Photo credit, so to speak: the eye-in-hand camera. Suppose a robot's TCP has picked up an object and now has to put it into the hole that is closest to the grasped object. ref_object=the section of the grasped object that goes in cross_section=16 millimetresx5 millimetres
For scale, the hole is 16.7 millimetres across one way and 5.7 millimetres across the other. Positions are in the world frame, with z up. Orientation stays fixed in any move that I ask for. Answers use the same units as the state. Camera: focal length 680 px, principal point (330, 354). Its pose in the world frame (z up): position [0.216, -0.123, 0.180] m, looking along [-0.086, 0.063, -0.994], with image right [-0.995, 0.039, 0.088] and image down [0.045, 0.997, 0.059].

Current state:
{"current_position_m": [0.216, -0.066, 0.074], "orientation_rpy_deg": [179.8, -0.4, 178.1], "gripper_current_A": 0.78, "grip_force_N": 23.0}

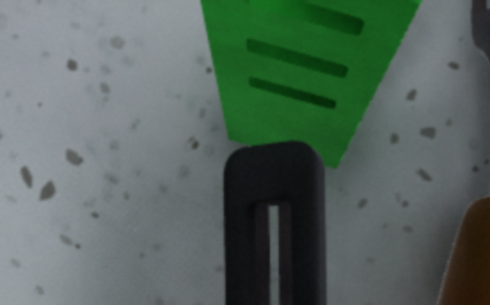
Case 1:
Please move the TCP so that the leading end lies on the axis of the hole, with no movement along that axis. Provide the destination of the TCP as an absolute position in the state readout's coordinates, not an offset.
[0.216, -0.066, 0.070]
